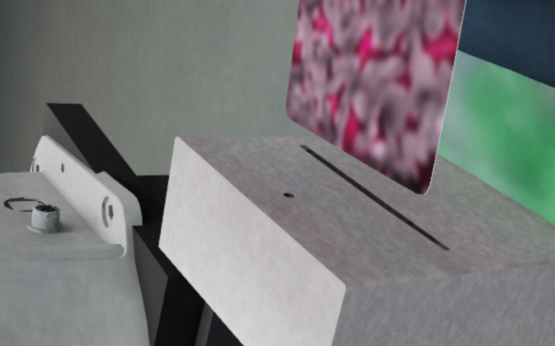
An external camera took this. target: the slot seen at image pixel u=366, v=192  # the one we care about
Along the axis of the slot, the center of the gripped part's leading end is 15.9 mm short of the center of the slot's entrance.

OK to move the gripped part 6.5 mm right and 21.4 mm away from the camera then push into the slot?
Not yet. Tilt the gripped part's rear end 5° right, pivoting on its leading end. Then make that move, and slide it straight in.
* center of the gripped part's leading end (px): (347, 153)
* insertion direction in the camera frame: [-0.21, 0.90, 0.38]
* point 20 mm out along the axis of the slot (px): (384, 118)
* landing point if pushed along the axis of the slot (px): (332, 216)
